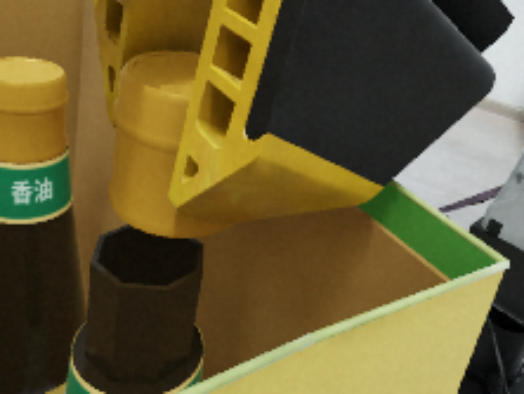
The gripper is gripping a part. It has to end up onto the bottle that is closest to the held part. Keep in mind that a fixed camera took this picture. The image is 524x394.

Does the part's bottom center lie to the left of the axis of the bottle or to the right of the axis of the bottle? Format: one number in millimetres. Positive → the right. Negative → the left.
+5.3
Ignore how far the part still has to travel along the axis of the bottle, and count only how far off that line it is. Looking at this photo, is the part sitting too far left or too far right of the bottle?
It's sitting too far right.
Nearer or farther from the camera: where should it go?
nearer
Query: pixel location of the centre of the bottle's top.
(150, 252)
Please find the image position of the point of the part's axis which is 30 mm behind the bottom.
(192, 88)
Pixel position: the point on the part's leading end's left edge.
(109, 191)
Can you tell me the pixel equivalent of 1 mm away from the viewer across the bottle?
2.5
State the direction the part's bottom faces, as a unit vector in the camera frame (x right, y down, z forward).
[-0.19, 0.88, 0.43]
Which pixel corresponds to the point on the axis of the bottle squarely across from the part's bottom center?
(154, 213)
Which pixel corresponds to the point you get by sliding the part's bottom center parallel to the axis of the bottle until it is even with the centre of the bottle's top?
(173, 236)
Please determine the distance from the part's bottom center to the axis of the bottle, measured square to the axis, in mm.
9.4 mm
